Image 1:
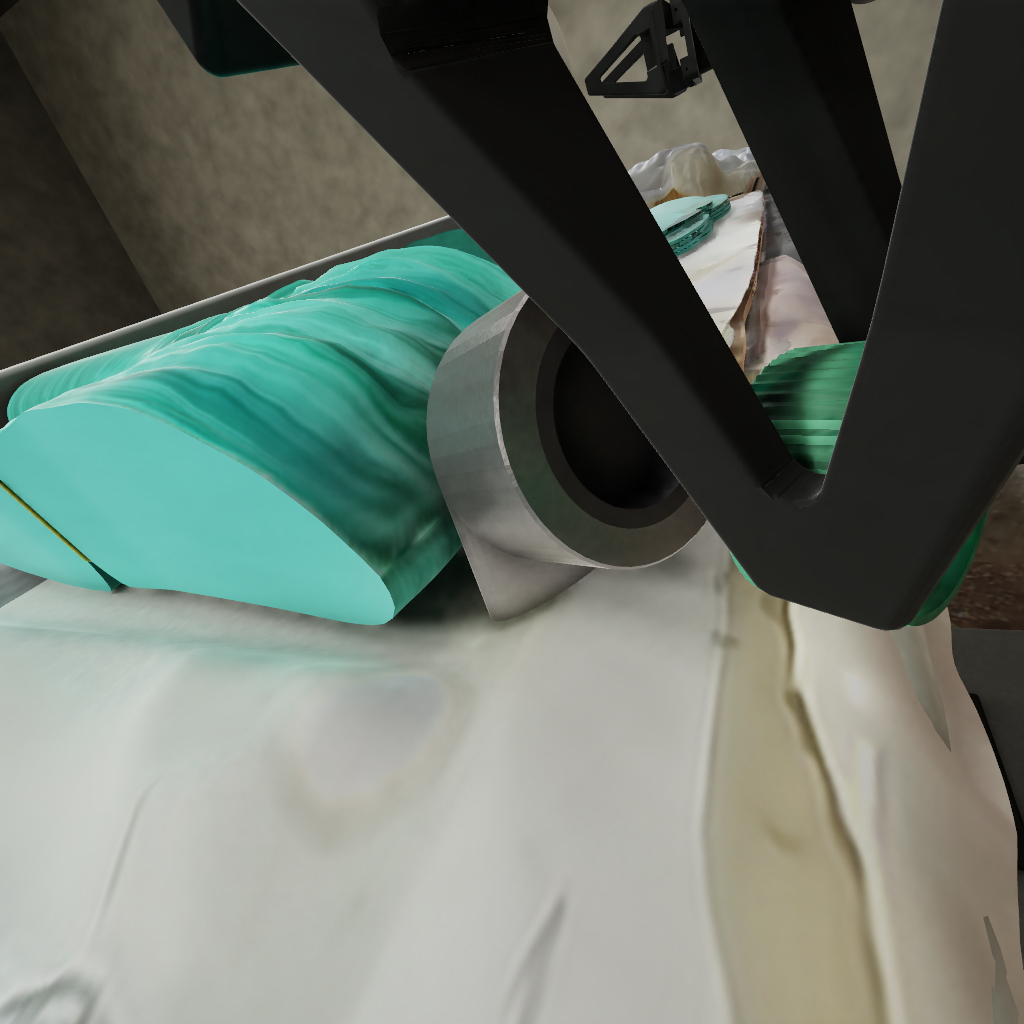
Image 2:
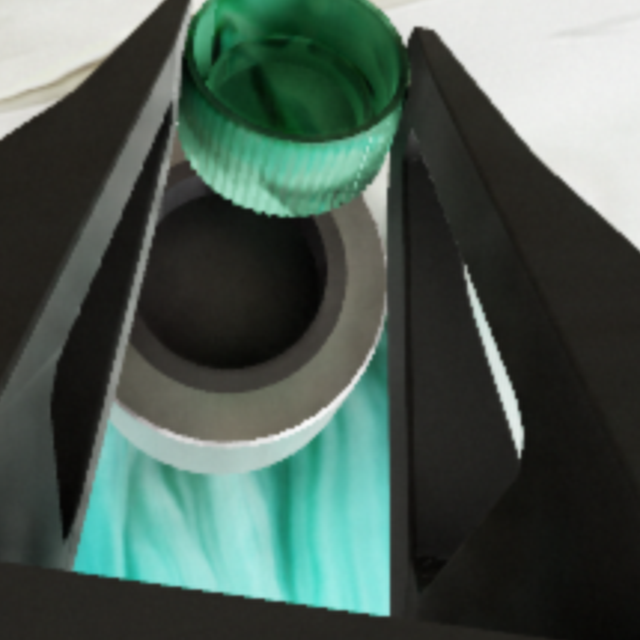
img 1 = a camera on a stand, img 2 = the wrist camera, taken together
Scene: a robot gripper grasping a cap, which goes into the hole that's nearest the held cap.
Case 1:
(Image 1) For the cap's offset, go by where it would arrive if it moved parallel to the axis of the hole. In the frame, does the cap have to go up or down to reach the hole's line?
It has to go up in the frame.
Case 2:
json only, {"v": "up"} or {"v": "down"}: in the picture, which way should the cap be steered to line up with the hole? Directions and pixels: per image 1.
{"v": "up"}
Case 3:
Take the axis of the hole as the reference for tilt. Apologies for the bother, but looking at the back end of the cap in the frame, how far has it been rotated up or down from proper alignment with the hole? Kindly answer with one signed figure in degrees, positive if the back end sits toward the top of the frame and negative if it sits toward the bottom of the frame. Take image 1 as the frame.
-9°
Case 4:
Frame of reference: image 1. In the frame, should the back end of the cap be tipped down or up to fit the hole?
up
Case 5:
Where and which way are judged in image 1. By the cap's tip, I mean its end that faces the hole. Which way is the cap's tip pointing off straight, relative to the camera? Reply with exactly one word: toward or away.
toward
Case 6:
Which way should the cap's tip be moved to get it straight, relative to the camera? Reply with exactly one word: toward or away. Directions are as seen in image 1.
away
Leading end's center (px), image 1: (789, 473)
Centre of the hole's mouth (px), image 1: (631, 413)
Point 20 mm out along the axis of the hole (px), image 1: (729, 391)
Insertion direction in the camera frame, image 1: [-0.51, 0.01, 0.86]
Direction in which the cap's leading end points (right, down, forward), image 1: [-0.56, -0.13, 0.82]
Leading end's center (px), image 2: (282, 125)
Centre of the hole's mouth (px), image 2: (228, 262)
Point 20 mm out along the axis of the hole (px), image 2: (235, 215)
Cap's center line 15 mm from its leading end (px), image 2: (296, 59)
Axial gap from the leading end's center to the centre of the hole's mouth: 28.3 mm
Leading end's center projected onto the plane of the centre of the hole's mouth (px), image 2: (266, 202)
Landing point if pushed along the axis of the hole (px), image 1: (636, 484)
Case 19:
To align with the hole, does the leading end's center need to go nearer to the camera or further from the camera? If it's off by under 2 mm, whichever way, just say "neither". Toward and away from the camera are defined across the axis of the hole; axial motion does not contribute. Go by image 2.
Nearer
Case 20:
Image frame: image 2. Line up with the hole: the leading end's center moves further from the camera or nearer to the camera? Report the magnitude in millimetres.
Nearer, 11.4 mm
